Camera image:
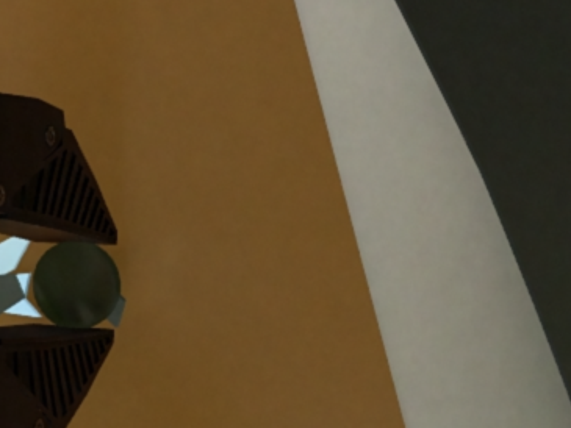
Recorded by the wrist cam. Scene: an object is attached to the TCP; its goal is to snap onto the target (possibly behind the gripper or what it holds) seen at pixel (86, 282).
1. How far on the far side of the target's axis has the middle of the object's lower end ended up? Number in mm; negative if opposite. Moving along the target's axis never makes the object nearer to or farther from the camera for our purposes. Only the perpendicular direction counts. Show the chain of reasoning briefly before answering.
Leading end at (79, 284), target at (86, 282)
Gap along the axis ≈ 4.9 mm
Pushed straight on, it lands at (87, 282)
Its miss has a component of 1.1 px toward the camera
Scale that way ≈ 2.81 px/mm
Offset = 1.1 / 2.81 = 0.4 mm
Answer: -0.4
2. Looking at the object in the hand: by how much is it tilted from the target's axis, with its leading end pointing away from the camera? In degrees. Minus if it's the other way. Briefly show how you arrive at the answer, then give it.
Leading end at (79, 284)
10 mm back along its center line: (69, 287)
If it were straight, that would be at (63, 287)
The difference has a component of 5.5 px toward the camera
At about 2.93 px/mm, that's 5.5 / 2.93 = 1.9 mm
Its back end leans asin(1.9 / 10) = 11° that way, so its leading end points away from the camera
Answer: 11
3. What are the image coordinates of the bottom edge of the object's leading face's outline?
(89, 326)
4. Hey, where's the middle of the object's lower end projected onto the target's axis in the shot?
(78, 284)
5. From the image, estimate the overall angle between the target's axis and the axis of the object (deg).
11°
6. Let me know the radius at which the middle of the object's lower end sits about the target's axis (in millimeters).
0.4 mm
